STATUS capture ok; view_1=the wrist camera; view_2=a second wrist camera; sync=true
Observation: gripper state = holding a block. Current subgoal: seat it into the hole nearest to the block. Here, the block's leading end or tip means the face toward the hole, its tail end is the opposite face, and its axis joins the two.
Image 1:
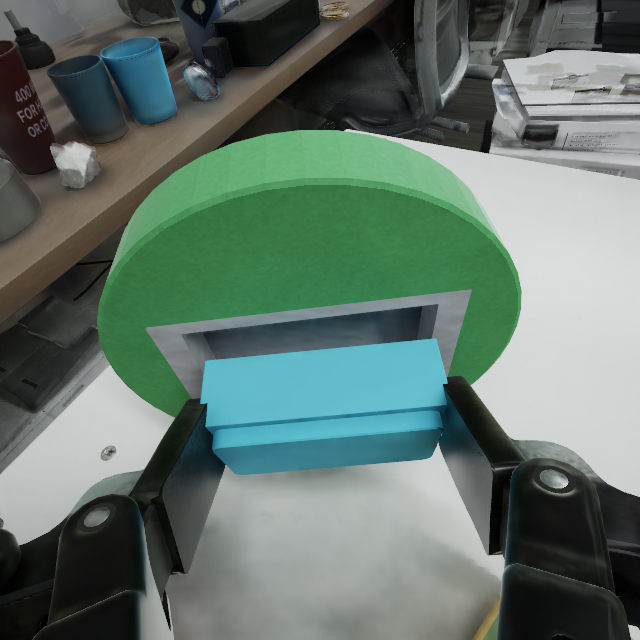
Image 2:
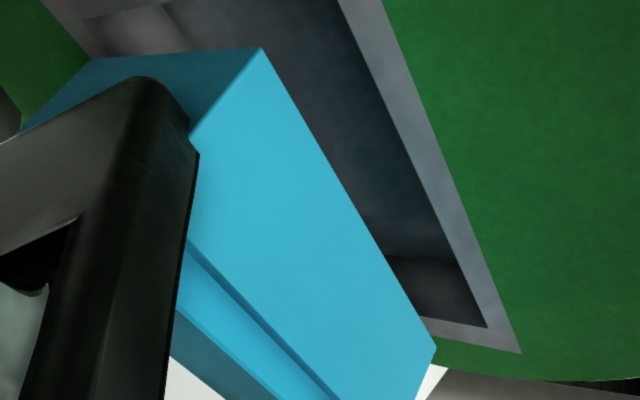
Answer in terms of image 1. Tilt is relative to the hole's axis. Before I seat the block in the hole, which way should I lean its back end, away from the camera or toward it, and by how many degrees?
Toward the camera, by 5 degrees.
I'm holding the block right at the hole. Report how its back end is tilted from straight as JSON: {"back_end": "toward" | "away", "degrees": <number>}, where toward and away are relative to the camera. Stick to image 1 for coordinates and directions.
{"back_end": "away", "degrees": 5}
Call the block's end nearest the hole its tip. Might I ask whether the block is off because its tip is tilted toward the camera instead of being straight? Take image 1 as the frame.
Yes
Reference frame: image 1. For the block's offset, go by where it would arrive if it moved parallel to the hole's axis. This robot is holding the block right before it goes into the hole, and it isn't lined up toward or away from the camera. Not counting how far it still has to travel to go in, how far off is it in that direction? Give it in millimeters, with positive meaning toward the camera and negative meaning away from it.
-5 mm
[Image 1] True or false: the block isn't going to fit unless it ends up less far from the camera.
True
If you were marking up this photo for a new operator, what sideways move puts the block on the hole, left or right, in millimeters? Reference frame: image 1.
Left, 2 mm
